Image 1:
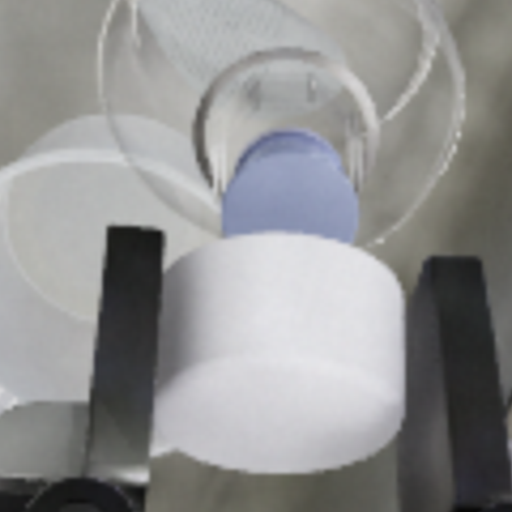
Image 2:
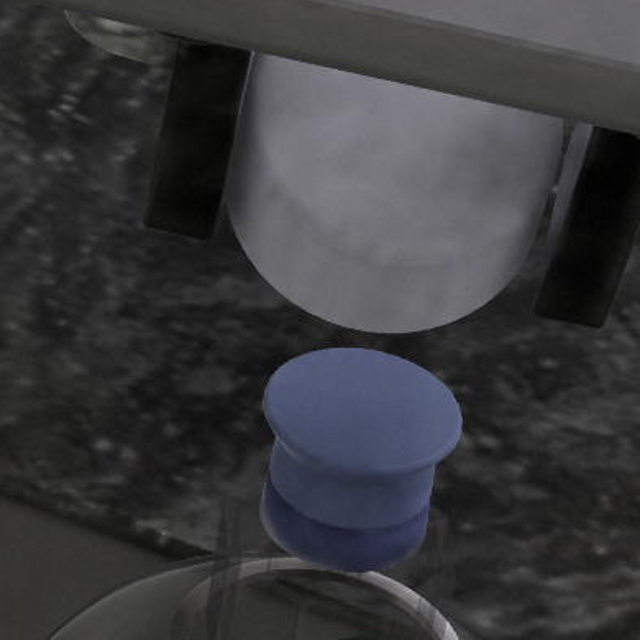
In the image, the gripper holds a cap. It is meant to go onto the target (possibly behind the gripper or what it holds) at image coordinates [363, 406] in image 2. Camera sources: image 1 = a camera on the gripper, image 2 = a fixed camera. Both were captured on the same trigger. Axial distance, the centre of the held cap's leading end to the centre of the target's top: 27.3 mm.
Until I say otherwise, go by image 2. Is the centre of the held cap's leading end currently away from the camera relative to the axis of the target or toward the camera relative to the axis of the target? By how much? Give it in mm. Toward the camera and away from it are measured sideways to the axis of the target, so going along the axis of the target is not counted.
0.0 mm

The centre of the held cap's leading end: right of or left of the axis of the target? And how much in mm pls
2.0 mm left

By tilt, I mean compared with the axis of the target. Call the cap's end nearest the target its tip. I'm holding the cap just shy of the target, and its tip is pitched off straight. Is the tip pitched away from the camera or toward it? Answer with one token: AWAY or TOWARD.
AWAY

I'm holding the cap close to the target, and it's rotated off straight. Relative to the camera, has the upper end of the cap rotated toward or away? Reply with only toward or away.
toward
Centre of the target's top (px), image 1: x=289, y=217
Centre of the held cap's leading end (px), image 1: x=278, y=301
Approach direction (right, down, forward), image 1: [0.05, -0.43, 0.90]
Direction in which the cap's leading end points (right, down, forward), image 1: [0.05, -0.83, 0.55]
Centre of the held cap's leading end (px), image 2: x=383, y=186
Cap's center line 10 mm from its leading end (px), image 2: x=395, y=144
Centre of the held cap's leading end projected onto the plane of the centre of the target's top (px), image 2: x=344, y=402
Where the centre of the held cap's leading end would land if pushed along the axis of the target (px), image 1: x=276, y=215

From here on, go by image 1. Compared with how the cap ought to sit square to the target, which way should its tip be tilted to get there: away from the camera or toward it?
Away from the camera

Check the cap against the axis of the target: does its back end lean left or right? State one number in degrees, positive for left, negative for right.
3

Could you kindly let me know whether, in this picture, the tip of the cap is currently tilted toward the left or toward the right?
The tip is tilted toward the right.
